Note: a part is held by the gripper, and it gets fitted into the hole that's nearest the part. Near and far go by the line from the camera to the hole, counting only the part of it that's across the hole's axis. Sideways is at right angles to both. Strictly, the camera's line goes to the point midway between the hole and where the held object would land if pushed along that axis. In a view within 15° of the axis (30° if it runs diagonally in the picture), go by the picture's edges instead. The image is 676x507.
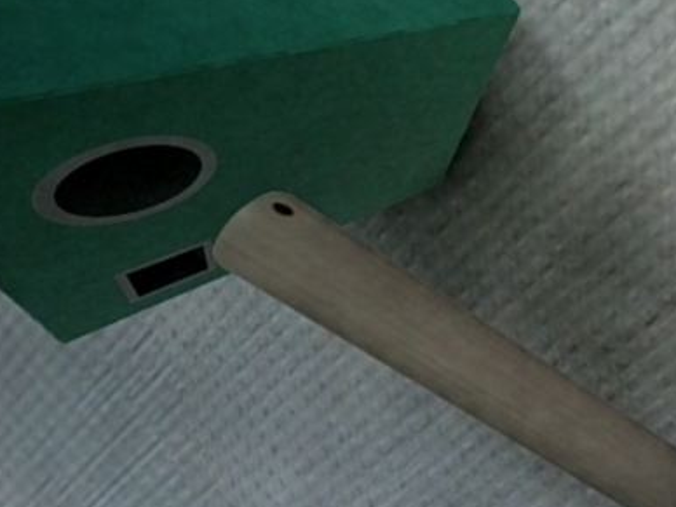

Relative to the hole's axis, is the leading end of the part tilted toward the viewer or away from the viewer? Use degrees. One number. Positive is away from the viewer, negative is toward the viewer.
-2
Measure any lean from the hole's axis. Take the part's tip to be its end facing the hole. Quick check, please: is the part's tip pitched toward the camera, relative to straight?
Yes
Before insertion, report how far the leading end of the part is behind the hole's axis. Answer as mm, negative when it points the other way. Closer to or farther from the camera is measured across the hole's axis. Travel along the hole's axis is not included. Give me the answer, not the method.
-10.4
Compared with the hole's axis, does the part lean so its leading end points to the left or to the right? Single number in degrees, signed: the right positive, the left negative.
-19
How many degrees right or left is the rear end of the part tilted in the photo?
19° right.
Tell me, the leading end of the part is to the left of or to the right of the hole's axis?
right
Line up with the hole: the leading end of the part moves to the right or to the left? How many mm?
9.6 mm left
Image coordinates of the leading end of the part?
(247, 223)
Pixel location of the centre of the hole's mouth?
(134, 181)
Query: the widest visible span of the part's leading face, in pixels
98
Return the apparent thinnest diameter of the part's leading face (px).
36
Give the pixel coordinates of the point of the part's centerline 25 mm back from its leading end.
(371, 301)
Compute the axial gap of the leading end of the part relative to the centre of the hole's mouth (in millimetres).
20.6
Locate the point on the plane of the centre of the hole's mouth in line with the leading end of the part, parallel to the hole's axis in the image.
(174, 132)
